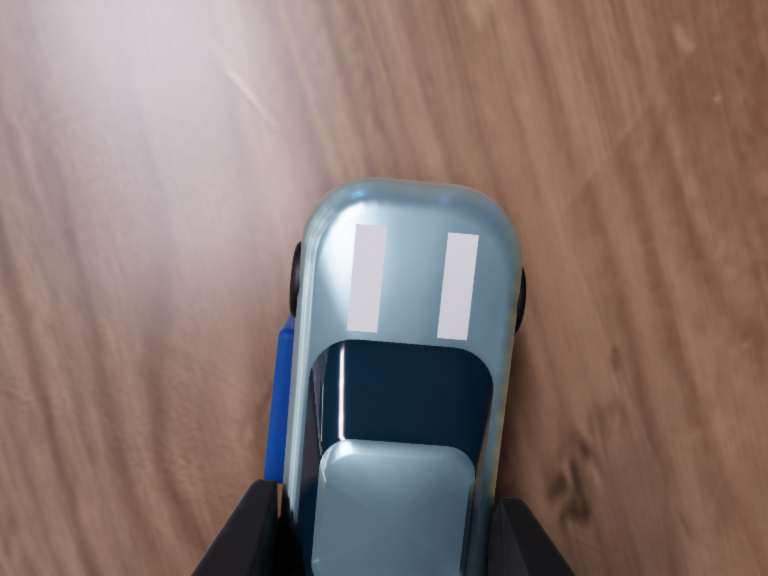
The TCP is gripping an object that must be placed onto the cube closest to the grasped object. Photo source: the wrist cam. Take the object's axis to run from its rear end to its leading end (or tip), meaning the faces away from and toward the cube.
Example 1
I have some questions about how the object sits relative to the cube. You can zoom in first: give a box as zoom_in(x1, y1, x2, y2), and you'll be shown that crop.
zoom_in(200, 146, 630, 576)
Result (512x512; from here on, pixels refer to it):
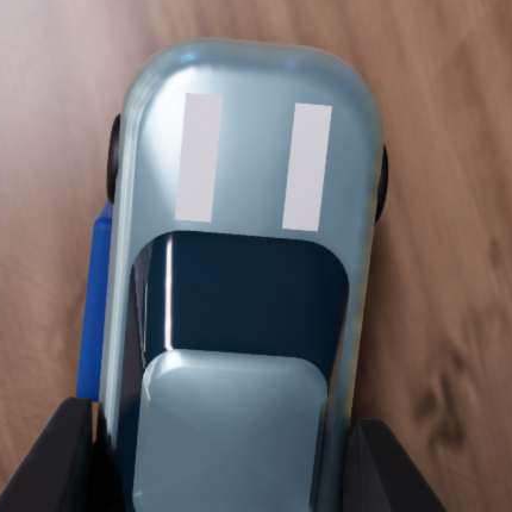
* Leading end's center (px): (227, 321)
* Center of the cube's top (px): (177, 320)
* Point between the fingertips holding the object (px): (220, 437)
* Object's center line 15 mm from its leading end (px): (233, 366)
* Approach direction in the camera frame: [-0.08, -0.09, 0.99]
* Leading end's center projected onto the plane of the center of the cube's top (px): (225, 316)
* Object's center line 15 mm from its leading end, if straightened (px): (239, 360)
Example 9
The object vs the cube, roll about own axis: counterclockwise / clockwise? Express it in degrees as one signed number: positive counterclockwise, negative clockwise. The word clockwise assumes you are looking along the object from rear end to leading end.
1
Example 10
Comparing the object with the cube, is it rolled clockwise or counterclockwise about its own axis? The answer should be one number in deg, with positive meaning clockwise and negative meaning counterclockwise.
-1
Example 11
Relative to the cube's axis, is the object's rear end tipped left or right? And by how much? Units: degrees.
3° left
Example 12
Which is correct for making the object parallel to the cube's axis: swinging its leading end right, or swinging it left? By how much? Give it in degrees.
3° left
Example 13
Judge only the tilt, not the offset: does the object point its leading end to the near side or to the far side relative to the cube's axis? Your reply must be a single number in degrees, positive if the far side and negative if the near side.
-2
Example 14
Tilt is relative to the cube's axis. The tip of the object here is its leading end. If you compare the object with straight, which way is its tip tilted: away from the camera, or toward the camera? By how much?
Toward the camera, 2 degrees
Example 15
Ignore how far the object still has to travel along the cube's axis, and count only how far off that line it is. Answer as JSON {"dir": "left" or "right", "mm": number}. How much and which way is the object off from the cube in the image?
{"dir": "right", "mm": 6.4}
